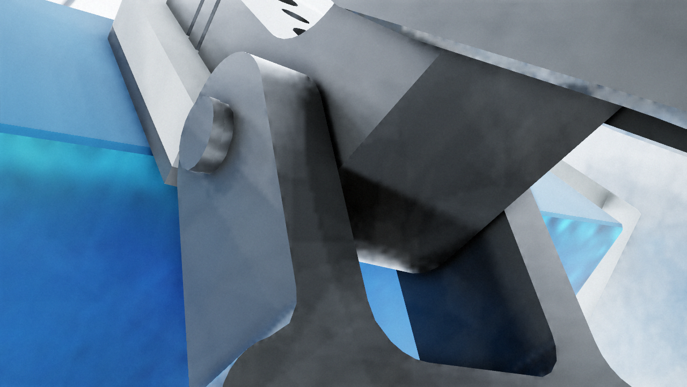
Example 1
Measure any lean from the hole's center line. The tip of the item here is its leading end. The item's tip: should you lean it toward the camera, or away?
toward

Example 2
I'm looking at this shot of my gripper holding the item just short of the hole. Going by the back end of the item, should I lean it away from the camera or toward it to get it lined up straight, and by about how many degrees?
Away from the camera, 17°

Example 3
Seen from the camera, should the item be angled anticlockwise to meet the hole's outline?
Yes

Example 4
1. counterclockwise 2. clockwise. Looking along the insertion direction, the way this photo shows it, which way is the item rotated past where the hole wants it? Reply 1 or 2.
2

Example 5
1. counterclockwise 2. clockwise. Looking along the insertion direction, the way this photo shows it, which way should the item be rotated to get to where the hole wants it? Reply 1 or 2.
1
